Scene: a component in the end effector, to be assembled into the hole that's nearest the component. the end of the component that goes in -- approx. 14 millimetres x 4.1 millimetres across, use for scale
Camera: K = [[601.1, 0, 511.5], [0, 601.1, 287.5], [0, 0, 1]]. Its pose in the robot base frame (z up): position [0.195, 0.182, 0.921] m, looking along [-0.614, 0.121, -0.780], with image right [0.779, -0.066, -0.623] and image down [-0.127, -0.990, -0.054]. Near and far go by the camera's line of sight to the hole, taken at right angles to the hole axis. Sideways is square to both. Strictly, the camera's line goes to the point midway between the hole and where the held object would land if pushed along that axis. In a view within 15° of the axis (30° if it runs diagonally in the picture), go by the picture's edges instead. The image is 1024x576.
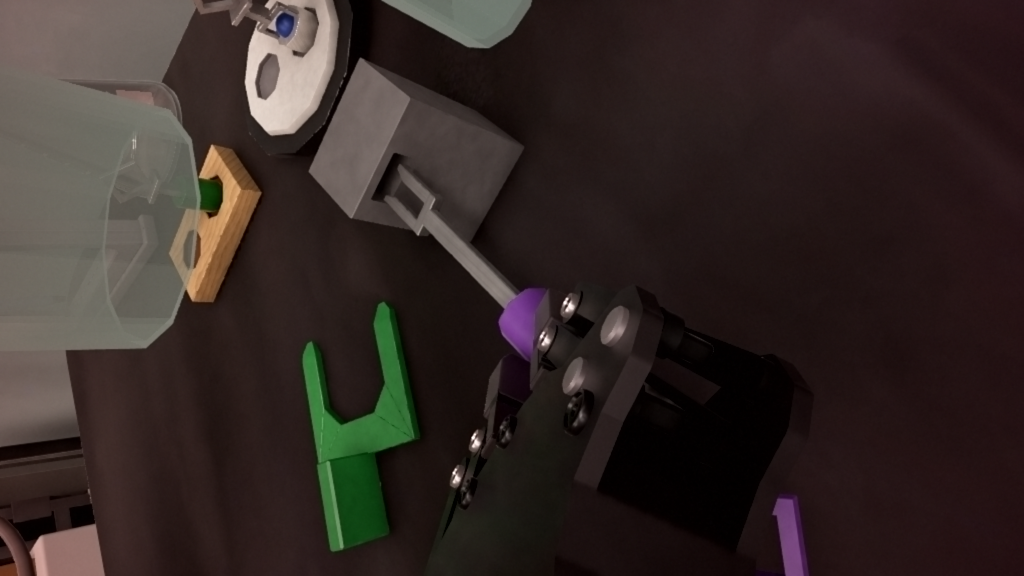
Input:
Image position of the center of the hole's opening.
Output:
(391, 178)
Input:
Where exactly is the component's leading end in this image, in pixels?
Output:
(396, 182)
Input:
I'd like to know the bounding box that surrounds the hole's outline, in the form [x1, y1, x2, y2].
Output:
[370, 152, 412, 204]
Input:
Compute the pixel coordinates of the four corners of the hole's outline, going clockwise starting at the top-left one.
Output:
(394, 152), (412, 158), (389, 204), (370, 199)
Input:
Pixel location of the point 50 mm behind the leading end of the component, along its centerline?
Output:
(482, 269)
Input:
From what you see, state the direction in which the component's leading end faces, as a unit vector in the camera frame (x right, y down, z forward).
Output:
[-0.61, -0.60, 0.52]
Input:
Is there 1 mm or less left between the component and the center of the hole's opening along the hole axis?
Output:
Yes
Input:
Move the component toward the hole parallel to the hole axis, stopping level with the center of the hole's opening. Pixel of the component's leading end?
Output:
(394, 181)
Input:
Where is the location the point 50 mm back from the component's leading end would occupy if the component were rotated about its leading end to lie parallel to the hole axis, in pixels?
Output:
(483, 266)
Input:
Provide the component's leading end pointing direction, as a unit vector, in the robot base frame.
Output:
[-0.72, 0.70, 0.00]
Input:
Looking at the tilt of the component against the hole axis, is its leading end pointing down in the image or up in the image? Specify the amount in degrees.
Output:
Up, 1°
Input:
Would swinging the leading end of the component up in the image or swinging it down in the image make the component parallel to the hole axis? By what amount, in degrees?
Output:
Down, 1°
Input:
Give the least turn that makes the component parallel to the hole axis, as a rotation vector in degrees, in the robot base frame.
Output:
[0, 0, 1]
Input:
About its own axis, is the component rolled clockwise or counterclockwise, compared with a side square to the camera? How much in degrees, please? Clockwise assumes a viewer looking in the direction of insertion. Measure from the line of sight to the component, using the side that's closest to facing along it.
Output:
Counterclockwise, 28°
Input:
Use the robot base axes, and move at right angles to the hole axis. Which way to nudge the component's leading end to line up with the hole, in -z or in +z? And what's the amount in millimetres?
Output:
+z, 1.8 mm
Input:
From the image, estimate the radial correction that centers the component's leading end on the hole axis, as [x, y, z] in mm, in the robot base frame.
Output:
[0.4, 0.5, 1.8]
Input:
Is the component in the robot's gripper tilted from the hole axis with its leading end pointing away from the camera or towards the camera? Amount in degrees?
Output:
Towards, 1°
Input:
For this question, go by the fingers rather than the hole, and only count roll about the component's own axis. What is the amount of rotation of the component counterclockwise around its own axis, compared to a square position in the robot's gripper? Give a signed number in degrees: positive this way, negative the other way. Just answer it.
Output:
+2
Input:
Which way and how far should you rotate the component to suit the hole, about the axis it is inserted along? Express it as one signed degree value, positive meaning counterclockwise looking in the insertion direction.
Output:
-5°
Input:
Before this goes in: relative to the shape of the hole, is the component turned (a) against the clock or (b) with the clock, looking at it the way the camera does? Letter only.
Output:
a
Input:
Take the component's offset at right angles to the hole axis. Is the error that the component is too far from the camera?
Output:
Yes
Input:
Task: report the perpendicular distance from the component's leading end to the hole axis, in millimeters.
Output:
1.9 mm
